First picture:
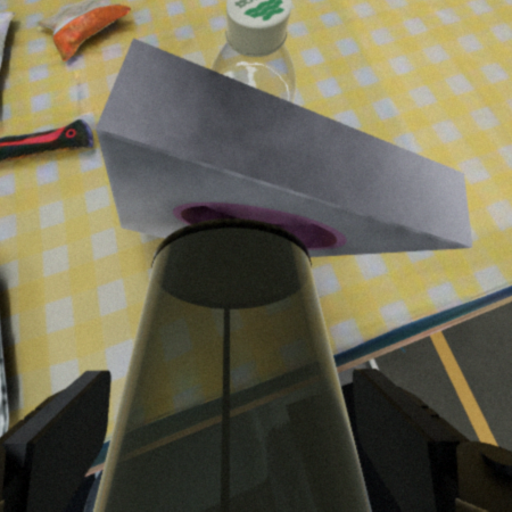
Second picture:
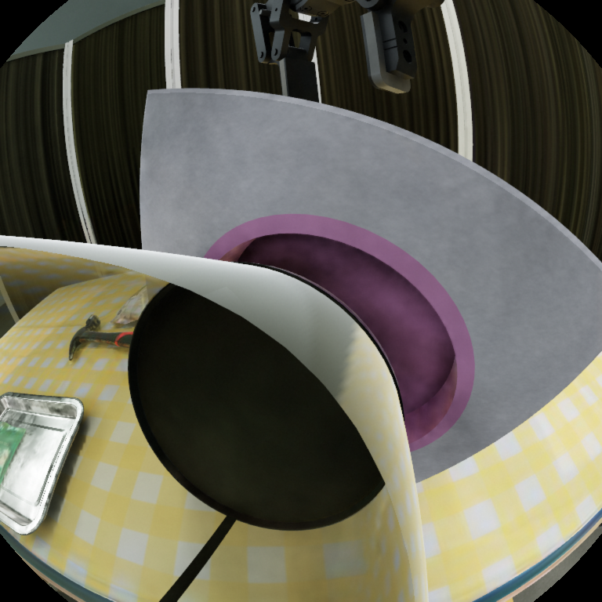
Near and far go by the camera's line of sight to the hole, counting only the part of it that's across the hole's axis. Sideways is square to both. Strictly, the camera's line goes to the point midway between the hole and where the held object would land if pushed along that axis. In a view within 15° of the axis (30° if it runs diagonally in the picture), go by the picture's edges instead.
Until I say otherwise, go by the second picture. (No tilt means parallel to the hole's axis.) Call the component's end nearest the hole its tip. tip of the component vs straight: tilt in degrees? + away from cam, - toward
+28°
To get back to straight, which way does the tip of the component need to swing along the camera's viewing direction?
Toward the camera
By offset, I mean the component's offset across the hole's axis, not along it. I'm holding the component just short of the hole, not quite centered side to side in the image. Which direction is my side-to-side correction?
Rightward.
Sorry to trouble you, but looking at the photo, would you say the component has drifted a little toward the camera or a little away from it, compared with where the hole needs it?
away
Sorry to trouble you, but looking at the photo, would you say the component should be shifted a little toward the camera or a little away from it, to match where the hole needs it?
toward
